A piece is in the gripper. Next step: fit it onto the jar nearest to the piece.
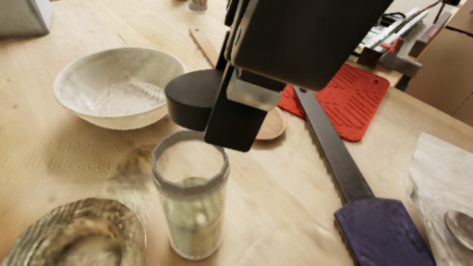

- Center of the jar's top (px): (190,154)
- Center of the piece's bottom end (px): (216,107)
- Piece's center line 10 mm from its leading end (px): (215,89)
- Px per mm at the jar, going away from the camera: 1.3
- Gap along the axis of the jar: 27.8 mm
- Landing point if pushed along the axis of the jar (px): (215,141)
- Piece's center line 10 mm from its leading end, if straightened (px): (216,91)

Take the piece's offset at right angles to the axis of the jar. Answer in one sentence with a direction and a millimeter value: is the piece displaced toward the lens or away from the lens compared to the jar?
It is displaced 9.6 mm away from the lens.

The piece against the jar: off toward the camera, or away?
away

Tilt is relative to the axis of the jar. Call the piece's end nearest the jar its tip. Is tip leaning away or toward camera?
toward

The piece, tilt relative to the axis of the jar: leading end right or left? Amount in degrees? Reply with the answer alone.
Right, 3.0°
